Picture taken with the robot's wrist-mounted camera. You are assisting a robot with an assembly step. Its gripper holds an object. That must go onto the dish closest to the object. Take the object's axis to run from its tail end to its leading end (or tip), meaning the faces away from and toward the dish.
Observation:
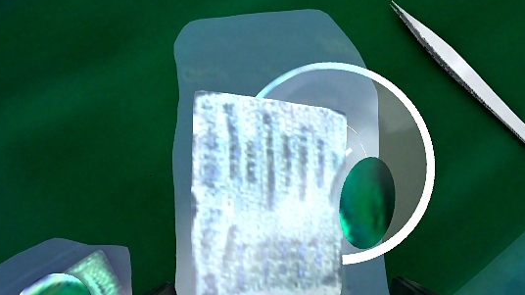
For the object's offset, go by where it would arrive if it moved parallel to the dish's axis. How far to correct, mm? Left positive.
-19.2 mm

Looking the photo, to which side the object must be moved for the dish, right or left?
Right

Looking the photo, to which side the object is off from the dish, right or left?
Left

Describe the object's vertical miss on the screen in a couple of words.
Too far down

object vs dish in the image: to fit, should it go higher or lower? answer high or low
high

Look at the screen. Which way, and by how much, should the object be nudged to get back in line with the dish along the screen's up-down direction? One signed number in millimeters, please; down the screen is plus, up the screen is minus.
-3.2 mm
